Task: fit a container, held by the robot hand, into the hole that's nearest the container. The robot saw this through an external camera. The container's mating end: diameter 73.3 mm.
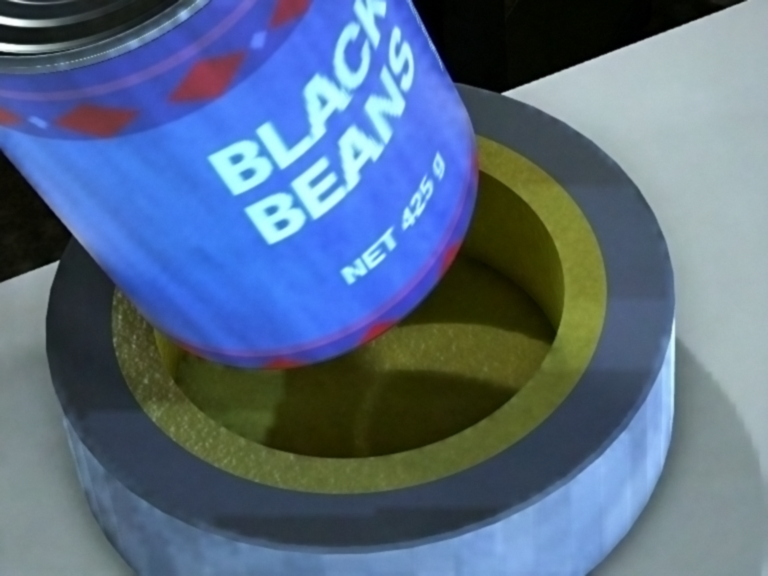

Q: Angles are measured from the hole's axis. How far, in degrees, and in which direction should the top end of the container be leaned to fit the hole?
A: 13° to the right

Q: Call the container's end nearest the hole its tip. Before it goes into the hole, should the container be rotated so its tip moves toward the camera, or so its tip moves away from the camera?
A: It should be rotated so its tip moves toward the camera.

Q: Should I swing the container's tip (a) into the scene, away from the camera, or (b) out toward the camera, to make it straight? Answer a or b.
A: b

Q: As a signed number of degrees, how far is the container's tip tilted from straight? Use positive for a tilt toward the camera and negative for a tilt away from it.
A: -13°

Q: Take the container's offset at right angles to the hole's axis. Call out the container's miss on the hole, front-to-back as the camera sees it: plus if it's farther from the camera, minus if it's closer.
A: +14.1 mm

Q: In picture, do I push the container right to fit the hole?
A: Yes

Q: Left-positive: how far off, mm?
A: 9.5 mm
